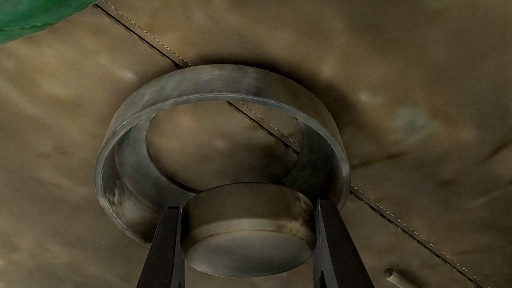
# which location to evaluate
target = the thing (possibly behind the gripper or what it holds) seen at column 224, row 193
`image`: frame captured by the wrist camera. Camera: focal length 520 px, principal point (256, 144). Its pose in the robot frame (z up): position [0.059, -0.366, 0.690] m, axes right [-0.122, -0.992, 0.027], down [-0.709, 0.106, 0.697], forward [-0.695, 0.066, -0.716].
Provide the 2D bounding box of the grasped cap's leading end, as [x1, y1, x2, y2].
[181, 180, 313, 239]
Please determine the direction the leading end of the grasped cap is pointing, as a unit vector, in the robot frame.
[0.21, -0.01, -0.98]
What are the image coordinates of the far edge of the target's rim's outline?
(225, 260)
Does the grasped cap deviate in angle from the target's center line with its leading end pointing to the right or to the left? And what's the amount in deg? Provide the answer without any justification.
left, 1.1°
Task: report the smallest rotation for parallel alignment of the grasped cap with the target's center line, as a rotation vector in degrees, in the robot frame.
[1, 12, 0]
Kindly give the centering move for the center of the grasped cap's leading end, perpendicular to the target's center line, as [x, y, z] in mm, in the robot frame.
[1.5, 5.6, 0.0]
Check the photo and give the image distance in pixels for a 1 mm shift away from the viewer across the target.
2.6
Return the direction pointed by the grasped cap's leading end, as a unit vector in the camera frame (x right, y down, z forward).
[-0.04, -0.83, 0.55]
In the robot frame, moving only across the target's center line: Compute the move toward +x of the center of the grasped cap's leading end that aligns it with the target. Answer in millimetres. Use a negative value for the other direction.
1.5
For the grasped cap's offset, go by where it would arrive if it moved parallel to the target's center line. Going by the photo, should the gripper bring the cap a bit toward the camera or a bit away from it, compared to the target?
A bit toward the camera, 0.6 mm.
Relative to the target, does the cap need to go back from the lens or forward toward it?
Forward toward the lens, 0.6 mm.
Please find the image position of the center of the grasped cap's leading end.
(247, 213)
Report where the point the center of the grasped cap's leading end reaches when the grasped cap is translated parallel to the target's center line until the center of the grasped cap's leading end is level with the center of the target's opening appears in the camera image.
(247, 195)
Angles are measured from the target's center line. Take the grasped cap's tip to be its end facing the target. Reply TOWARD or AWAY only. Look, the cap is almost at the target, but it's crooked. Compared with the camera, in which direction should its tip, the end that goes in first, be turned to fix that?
AWAY
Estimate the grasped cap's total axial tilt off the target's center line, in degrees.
12.1°
